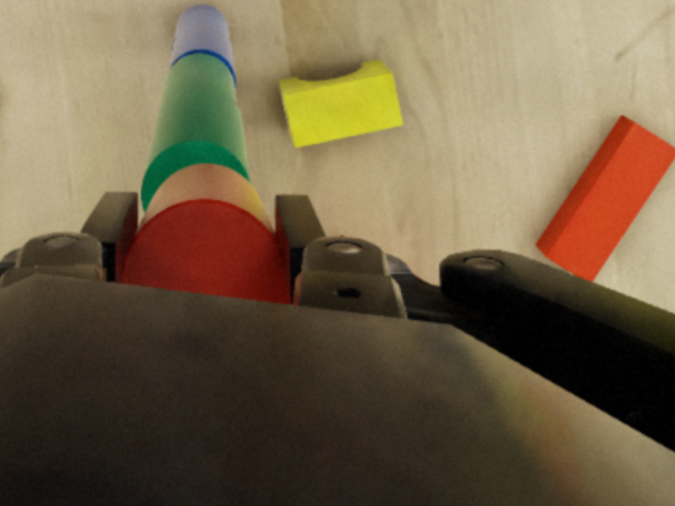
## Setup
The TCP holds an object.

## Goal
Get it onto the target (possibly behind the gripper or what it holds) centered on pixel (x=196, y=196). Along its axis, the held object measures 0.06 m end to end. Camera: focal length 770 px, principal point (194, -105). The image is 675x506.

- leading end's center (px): (206, 226)
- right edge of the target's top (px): (252, 197)
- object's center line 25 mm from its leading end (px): (205, 248)
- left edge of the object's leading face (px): (146, 225)
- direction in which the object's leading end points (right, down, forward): [0.02, 0.23, 0.97]
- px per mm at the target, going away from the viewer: 3.7
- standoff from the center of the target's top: 16.6 mm
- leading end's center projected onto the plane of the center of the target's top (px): (206, 198)
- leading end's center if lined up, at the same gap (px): (195, 224)

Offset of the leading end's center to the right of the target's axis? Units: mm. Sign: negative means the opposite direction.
2.8

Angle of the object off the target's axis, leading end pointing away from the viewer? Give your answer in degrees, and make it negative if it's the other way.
14.9
